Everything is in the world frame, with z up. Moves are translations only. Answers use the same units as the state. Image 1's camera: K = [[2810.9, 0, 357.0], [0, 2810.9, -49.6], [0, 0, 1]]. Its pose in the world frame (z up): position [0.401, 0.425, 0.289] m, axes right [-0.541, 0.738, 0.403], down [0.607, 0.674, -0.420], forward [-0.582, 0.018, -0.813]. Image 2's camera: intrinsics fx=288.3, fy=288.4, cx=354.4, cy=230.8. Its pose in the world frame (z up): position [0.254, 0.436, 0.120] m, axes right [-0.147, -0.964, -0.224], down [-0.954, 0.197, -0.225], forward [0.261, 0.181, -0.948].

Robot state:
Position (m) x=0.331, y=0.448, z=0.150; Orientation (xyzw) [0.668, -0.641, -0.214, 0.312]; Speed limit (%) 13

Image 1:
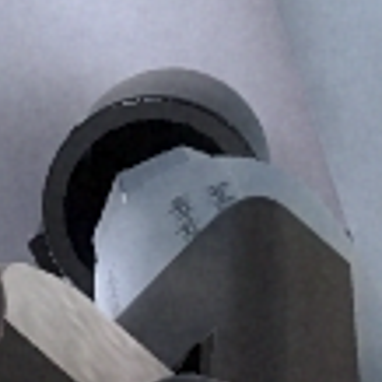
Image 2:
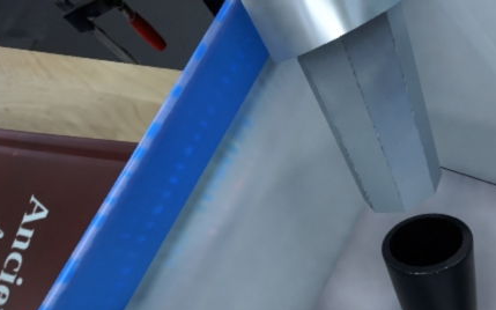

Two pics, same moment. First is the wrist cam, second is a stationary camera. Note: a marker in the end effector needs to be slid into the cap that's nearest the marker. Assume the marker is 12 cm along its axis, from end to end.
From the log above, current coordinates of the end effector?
x=0.331, y=0.448, z=0.150

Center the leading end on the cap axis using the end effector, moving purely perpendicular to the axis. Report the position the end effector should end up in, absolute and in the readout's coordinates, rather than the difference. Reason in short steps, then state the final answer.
Now at x=0.331, y=0.448, z=0.150
Move by x=0.002, y=-0.002, z=-0.002
x: 0.331 + 0.002 = 0.333
y: 0.448 - 0.002 = 0.446
z: 0.150 - 0.002 = 0.148
Final answer: x=0.333, y=0.446, z=0.148

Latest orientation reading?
[0.668, -0.641, -0.214, 0.312]

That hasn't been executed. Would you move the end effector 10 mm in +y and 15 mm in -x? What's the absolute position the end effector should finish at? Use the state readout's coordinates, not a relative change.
x=0.316, y=0.458, z=0.150
